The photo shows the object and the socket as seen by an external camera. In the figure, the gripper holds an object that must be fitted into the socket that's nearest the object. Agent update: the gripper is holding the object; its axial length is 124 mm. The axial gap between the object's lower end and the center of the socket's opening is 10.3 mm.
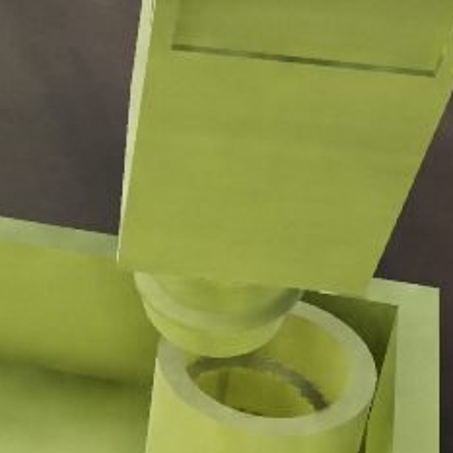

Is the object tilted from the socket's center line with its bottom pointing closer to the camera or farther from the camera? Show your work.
If it were straight, the object would be seen about 53° from end-on
It's seen about 35° from end-on
Its rear end leans 53 - 35 = 18° closer to the camera, so its bottom points farther from the camera
So: farther
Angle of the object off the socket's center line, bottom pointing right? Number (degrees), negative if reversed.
-4
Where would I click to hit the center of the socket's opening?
x=266, y=360
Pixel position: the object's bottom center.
x=214, y=298
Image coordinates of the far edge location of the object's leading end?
x=226, y=240
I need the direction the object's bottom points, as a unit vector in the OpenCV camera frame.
[-0.07, 0.53, 0.85]
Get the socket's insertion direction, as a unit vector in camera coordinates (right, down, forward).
[-0.06, 0.76, 0.64]
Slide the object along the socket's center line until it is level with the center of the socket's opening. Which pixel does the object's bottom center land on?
x=205, y=354
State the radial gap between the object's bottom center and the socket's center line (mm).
8.9 mm
